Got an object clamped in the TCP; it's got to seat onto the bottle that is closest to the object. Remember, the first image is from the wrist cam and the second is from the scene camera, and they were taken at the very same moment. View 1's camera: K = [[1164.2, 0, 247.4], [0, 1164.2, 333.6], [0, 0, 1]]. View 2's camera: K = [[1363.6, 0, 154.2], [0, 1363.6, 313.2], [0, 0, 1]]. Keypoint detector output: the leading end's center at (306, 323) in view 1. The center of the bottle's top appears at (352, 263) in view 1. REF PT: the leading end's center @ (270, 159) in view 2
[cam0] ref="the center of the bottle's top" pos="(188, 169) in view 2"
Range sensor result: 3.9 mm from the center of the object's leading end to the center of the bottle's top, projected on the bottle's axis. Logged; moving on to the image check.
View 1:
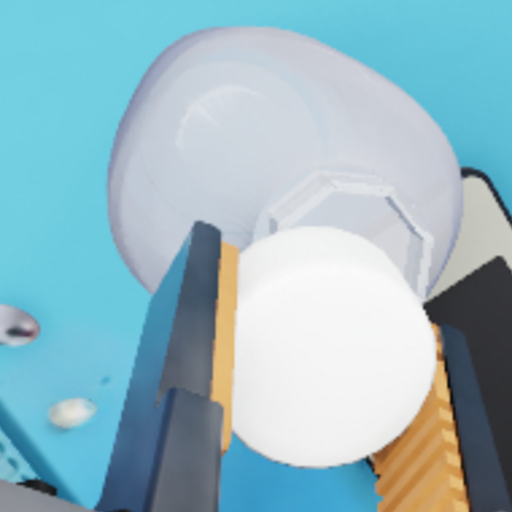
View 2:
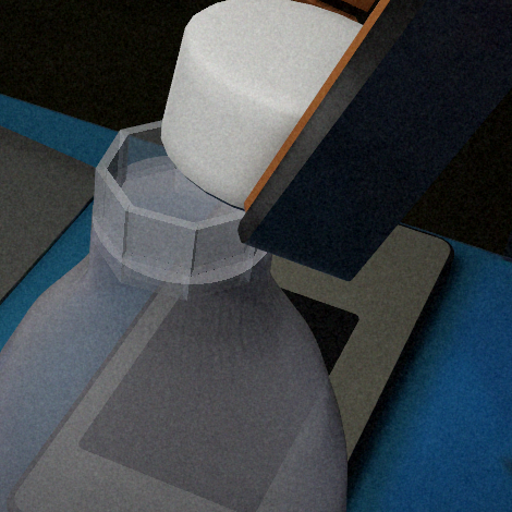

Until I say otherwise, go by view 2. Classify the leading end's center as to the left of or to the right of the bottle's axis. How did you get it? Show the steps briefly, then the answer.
Leading end at (270, 159), bottle at (188, 169)
Gap along the axis ≈ 3.9 mm
Pushed straight on, it lands at (267, 182)
Its miss has a component of 79.8 px right
Scale that way ≈ 7.5 px/mm
Offset = 79.8 / 7.5 = 10.6 mm
Final answer: right
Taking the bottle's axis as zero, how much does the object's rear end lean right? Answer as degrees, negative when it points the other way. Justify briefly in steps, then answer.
Leading end at (270, 159)
10 mm back along its center line: (291, 93)
If it were straight, that would be at (279, 95)
The difference has a component of 11.0 px right
At about 7.93 px/mm, that's 11.0 / 7.93 = 1.4 mm
Its rear end leans asin(1.4 / 10) = 8° that way, so its leading end points left
Final answer: 8
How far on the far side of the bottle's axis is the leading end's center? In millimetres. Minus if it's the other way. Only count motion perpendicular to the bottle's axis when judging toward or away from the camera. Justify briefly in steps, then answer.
View 2: leading end at (270, 159), bottle at (188, 169)
View 1: leading end at (306, 323), bottle at (352, 263)
Let g be the gap along the axis, d the offset away from view 2's camera, and s the offset to the right in view 2
s ≈ 10.6 mm
In view 2 it looks 2.3 mm out along the axis: 0.8 g + 0.61 d - 0.02 s = 2.3
In view 1 it looks 1.1 mm out along the axis: 0.29 g + 0.95 d + 0.07 s = 1.1
Solving: g = 3.7 mm, d = -0.8 mm
Final answer: -0.8
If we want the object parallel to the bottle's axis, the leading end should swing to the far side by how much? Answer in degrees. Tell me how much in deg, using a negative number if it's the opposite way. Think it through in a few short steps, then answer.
Leading end at (270, 159)
10 mm back along its center line: (291, 93)
If it were straight, that would be at (279, 95)
The difference has a component of 4.2 px to the far side
At about 4.47 px/mm, that's 4.2 / 4.47 = 0.9 mm
Its rear end leans asin(0.9 / 10) = 5° that way, so its leading end points to the near side
Final answer: 5
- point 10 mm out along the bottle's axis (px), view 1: (368, 277)
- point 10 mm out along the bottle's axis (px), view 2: (194, 107)
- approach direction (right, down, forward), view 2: [-0.06, 0.72, 0.69]
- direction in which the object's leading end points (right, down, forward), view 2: [-0.20, 0.76, 0.62]
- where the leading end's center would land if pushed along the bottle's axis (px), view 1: (302, 317)
